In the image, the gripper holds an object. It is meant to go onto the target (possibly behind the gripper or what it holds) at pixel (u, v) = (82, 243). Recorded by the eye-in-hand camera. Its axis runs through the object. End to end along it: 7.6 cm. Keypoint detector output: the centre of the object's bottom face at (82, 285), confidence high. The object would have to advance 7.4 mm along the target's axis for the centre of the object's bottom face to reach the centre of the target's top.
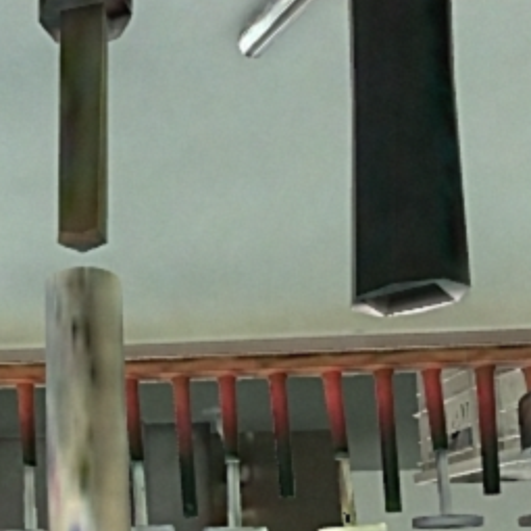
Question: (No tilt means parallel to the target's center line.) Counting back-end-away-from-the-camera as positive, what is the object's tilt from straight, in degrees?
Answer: -7 degrees
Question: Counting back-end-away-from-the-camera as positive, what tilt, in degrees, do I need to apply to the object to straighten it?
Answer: 7 degrees
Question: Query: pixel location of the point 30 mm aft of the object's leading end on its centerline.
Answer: (87, 466)
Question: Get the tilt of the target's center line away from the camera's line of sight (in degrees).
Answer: 67°
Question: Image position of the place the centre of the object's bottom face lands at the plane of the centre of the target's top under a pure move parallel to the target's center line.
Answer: (81, 241)
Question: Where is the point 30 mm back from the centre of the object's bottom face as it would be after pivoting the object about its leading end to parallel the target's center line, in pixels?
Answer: (87, 470)
